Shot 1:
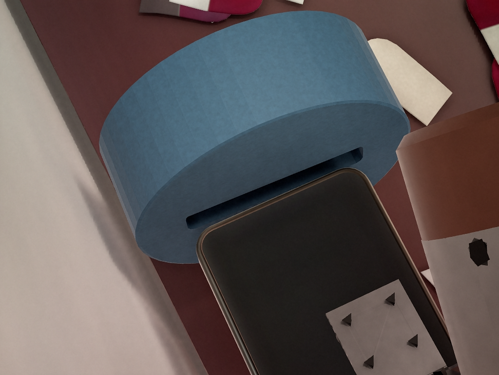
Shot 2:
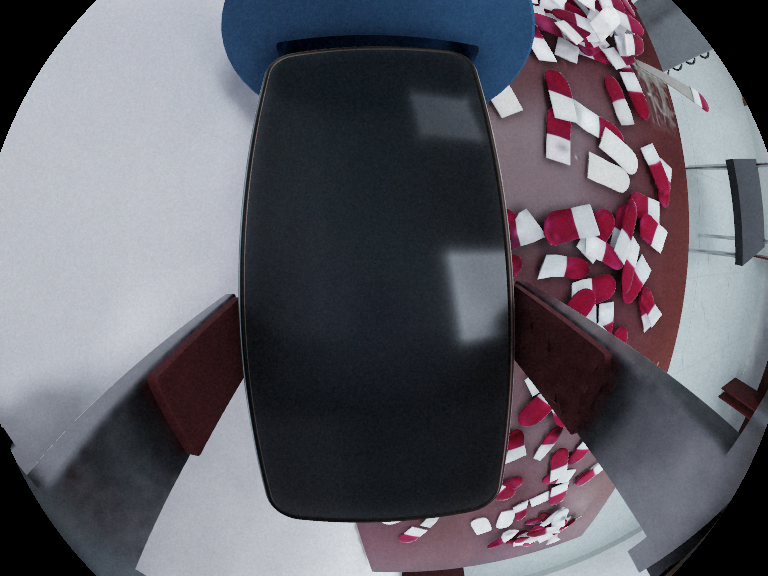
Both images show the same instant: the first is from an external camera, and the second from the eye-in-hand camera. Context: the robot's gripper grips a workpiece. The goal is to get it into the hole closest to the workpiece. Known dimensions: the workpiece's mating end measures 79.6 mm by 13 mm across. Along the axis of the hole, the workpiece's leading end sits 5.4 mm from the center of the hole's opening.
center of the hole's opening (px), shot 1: (275, 188)
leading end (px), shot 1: (274, 201)
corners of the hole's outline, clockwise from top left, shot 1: (185, 217), (363, 145), (362, 160), (188, 231)
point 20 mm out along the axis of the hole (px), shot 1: (294, 228)
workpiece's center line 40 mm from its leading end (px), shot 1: (314, 282)
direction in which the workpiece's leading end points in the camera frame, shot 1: [-0.41, -0.83, 0.38]
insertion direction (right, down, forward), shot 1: [-0.38, -0.84, 0.39]
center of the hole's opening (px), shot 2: (377, 48)
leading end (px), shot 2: (370, 55)
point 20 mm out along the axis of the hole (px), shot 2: (377, 79)
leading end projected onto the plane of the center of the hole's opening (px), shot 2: (370, 47)
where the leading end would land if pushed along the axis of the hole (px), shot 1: (269, 190)

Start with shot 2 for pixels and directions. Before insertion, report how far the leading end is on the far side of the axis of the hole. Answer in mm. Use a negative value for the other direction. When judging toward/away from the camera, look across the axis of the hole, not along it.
-0.5

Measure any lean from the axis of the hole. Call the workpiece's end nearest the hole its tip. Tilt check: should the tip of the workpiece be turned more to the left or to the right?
right

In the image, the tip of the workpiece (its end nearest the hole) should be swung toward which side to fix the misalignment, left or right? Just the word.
right

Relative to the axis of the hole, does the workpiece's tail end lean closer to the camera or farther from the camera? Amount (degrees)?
farther, 0.8°

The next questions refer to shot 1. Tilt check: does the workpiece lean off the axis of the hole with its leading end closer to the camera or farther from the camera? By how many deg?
closer, 1.0°
